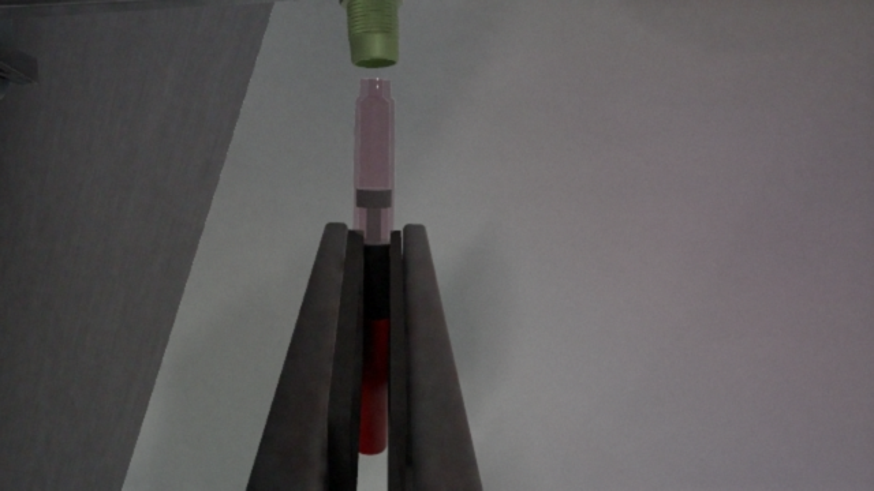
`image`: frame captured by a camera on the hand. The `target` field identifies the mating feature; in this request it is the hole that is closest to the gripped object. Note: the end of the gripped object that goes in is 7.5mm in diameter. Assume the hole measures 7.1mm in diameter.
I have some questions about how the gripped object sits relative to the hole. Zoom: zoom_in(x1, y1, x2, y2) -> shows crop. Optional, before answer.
zoom_in(240, 0, 500, 260)
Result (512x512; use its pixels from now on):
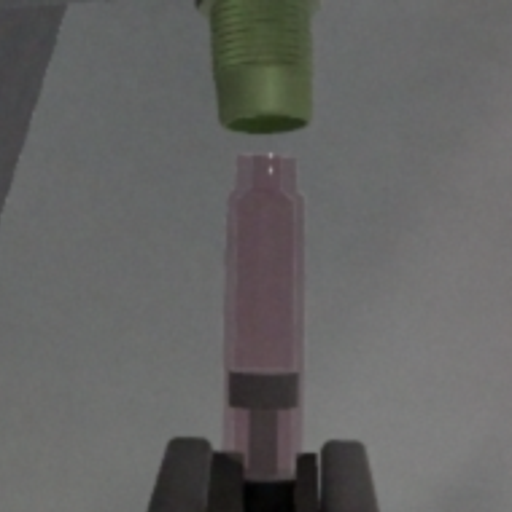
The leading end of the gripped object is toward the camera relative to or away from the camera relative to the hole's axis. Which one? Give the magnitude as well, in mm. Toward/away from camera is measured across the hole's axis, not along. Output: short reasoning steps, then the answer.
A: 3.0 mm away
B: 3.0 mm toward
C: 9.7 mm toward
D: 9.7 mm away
Leading end at [267, 155], hole at [266, 124]
Gap along the axis ≈ 2.1 mm
Pushed straight in, it lands at [265, 131]
Its miss has a component of 7.2 px away from the camera
Scale that way ≈ 2.38 px/mm
Offset = 7.2 / 2.38 = 3.0 mm
Answer: A
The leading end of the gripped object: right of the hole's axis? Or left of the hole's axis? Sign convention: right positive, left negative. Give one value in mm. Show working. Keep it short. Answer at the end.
Leading end at [267, 155], hole at [266, 124]
Gap along the axis ≈ 2.1 mm
Pushed straight in, it lands at [265, 131]
Its miss has a component of 1.5 px left
Scale that way ≈ 11.16 px/mm
Offset = 1.5 / 11.16 = 0.1 mm
Answer: -0.1
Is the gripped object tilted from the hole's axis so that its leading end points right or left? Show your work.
Leading end at [267, 155]
30 mm back along its center line: [262, 478]
If it were straight, that would be at [286, 482]
The difference has a component of 23.8 px left
At about 10.77 px/mm, that's 23.8 / 10.77 = 2.2 mm
Its tail end leans asin(2.2 / 30) = 4° that way, so its leading end points right
Answer: Right
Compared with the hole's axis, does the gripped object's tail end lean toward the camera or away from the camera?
Away
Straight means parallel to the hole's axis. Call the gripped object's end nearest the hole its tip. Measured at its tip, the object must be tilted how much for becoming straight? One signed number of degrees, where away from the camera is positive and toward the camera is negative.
+8°
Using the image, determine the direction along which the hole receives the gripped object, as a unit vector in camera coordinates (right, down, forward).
[-0.06, -1.00, -0.04]
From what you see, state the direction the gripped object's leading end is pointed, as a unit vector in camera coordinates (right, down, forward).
[0.03, -0.98, -0.17]
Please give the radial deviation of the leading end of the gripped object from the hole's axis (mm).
3.0 mm
